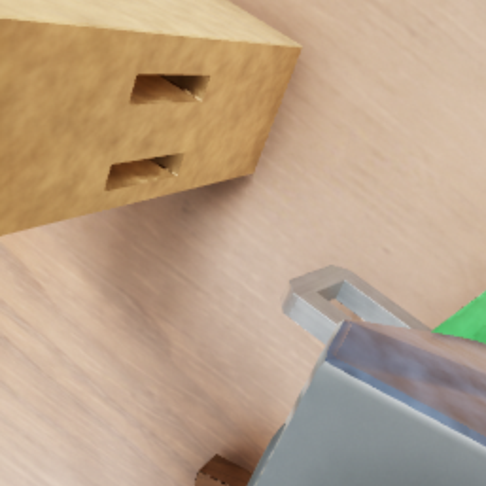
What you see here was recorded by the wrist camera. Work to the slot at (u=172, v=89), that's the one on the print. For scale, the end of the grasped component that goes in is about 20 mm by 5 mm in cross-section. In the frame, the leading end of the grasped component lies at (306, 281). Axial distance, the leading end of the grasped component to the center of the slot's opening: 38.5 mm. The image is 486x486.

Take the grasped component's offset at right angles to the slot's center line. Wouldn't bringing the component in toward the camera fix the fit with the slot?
Yes
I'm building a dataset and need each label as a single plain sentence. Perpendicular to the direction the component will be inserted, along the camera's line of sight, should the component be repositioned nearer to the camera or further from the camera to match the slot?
It should be repositioned nearer to the camera.
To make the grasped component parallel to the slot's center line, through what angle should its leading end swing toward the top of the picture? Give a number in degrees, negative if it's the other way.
-4
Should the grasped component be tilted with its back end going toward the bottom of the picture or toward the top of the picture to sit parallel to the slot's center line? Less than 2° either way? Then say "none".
Up
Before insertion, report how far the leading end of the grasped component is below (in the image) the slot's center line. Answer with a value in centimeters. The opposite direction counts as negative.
1.8
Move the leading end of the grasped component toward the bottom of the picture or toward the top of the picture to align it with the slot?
Up
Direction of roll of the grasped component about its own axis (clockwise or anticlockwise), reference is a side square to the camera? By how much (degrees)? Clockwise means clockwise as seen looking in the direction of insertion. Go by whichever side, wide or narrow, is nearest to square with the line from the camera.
31° anticlockwise
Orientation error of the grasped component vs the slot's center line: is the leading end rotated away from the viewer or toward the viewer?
Away
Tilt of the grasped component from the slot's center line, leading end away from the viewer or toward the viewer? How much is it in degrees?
6° away
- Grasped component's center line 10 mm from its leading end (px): (346, 310)
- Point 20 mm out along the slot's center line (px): (264, 145)
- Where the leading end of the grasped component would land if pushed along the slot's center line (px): (136, 176)
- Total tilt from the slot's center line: 7°
